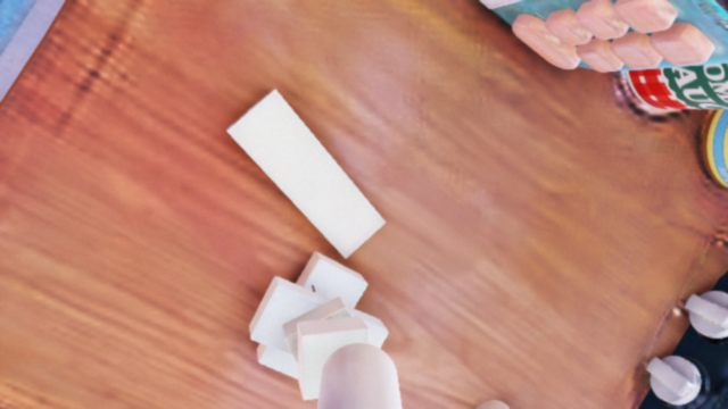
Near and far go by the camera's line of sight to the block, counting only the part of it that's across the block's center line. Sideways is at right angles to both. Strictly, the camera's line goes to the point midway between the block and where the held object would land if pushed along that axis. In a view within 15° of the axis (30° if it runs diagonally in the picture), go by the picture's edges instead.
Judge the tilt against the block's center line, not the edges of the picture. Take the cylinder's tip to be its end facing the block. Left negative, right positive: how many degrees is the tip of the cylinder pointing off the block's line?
14°
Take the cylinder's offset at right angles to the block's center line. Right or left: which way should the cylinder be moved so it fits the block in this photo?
left
